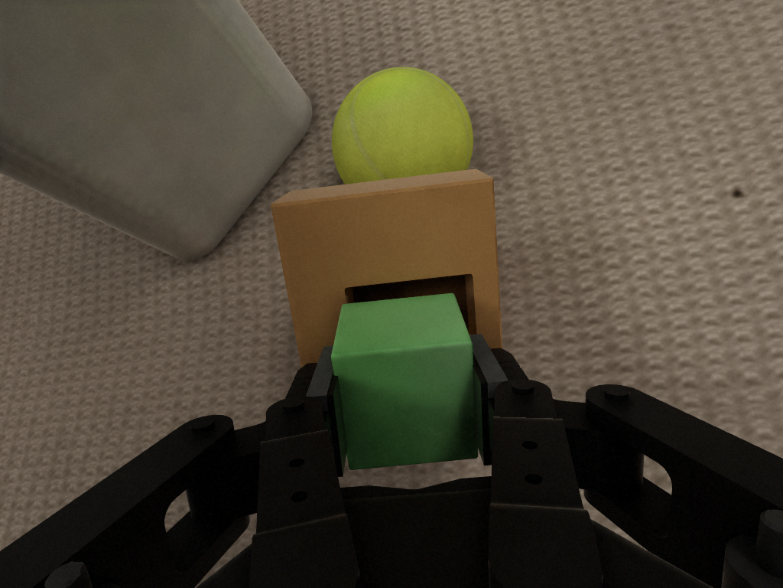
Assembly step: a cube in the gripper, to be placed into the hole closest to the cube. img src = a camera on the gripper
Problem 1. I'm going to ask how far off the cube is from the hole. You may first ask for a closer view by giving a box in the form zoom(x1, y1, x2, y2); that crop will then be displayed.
zoom(250, 210, 500, 460)
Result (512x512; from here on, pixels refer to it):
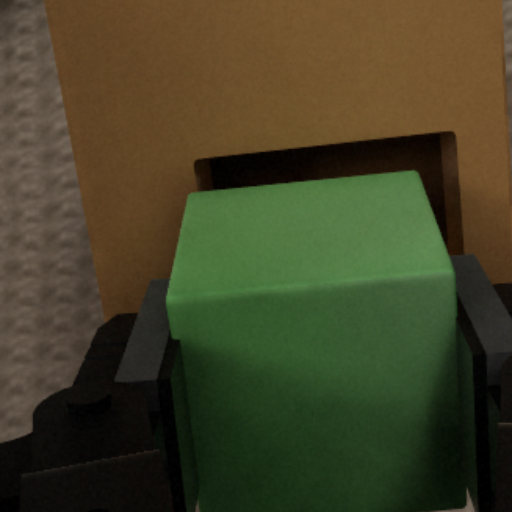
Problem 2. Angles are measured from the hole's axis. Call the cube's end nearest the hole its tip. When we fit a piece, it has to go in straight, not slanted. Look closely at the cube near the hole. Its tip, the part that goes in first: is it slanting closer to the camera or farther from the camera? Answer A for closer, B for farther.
A
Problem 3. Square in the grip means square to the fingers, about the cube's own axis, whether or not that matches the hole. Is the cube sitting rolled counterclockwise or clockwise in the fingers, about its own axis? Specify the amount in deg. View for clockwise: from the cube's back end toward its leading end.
Counterclockwise, 1 degree
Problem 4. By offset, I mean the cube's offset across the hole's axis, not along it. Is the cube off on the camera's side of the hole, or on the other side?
the other side
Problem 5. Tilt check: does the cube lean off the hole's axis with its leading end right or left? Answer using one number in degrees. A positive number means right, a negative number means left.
-1
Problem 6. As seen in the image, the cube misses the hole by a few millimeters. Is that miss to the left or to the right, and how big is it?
To the left, 4.0 mm
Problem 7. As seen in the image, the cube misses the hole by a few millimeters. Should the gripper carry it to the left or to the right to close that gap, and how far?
To the right, 4.0 mm
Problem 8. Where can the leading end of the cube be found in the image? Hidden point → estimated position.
(313, 283)
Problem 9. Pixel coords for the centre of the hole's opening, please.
(337, 266)
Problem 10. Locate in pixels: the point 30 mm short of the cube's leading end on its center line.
(321, 384)
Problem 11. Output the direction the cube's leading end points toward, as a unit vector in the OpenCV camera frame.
[-0.01, -0.35, 0.94]
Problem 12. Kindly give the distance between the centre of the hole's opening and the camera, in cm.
16.9 cm
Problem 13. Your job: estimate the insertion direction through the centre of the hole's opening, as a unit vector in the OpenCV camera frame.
[0.00, -0.31, 0.95]
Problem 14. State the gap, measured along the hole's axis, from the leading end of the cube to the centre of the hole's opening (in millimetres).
1.4 mm
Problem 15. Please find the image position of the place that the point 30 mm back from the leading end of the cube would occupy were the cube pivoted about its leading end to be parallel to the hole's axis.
(318, 376)
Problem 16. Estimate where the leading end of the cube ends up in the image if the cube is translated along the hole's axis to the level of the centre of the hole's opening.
(313, 280)
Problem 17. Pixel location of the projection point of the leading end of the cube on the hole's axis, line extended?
(337, 269)
